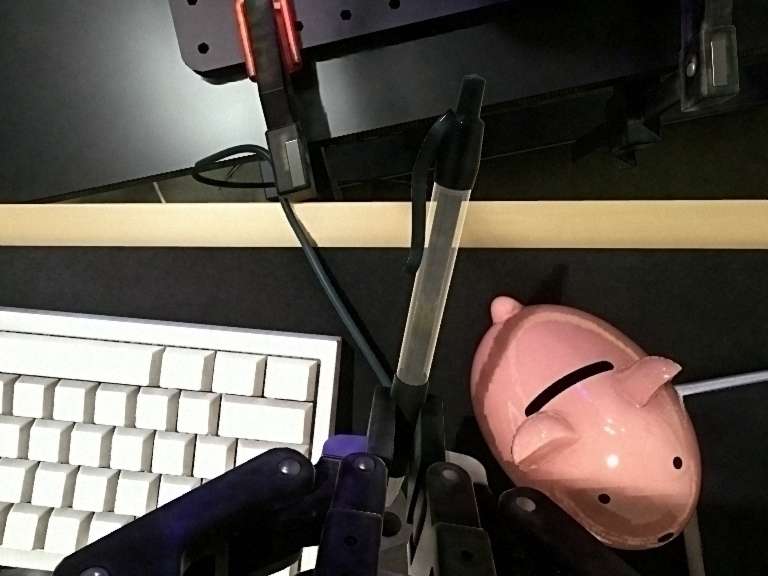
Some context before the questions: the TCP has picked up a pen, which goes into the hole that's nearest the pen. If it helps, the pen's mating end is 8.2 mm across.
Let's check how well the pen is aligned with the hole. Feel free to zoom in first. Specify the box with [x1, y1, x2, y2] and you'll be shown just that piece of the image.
[310, 406, 480, 576]
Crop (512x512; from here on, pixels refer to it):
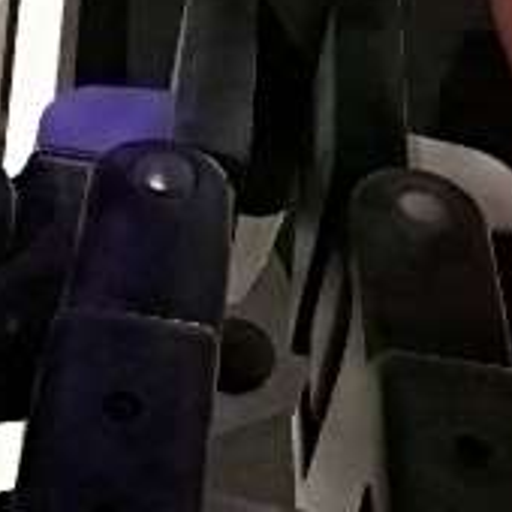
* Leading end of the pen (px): [229, 290]
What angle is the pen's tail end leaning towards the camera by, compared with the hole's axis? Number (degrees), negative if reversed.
-8
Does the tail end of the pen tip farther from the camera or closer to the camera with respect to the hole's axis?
Farther
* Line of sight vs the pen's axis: 43 deg
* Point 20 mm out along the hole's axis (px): [242, 259]
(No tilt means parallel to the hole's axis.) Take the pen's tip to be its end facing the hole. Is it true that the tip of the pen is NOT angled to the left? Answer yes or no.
no
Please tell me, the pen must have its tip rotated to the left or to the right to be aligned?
To the right.
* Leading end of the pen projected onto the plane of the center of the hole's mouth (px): [217, 414]
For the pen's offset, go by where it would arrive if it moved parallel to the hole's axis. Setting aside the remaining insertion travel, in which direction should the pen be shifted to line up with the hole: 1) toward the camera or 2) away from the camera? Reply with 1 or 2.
2
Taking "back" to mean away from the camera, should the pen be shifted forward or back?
back
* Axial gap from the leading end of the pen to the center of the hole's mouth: 25 mm
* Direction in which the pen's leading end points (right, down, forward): [-0.15, 0.88, 0.46]
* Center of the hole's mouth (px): [233, 355]
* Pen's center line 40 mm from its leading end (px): [284, 22]
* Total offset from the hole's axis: 8 mm
